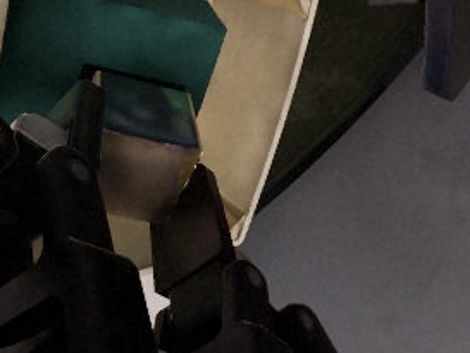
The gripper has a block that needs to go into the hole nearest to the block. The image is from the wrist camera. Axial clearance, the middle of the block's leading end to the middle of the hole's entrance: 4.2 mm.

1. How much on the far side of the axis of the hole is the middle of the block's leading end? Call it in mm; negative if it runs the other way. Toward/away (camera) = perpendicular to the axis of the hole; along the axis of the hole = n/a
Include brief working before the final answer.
Leading end at (129, 119), hole at (121, 119)
Gap along the axis ≈ 4.2 mm
Pushed straight in, it lands at (128, 113)
Its miss has a component of 6.1 px to the near side
Scale that way ≈ 2.79 px/mm
Offset = 6.1 / 2.79 = 2.2 mm
Final answer: -2.2
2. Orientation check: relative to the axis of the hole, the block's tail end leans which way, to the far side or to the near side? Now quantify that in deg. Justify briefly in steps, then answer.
If it were straight, the block would be seen about 29° from end-on
It's seen about 36° from end-on
Its tail end leans 36 - 29 = 7° to the far side, so its leading end points to the near side
Final answer: Far side, 7°
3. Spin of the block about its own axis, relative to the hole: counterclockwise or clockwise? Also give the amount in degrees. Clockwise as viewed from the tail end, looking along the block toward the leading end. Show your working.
Across its leading end, its midline runs from (82, 108) to (173, 130)
Matched to the hole, that would run from (82, 109) to (174, 128)
So it's rolled about 2° clockwise
Final answer: Clockwise, 2°
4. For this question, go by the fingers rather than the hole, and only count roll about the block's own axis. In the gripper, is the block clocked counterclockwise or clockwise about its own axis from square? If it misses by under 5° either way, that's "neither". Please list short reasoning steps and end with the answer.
Across its leading end, its midline runs from (82, 108) to (173, 130)
Square in the fingers, that would run from (92, 93) to (163, 143)
So it's rolled about 25° counterclockwise
Final answer: Counterclockwise
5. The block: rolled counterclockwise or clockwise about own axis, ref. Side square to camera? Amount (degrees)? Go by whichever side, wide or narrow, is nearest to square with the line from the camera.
Clockwise, 20°
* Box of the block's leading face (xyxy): [70, 68, 190, 163]
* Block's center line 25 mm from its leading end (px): (131, 174)
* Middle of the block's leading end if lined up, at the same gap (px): (121, 126)
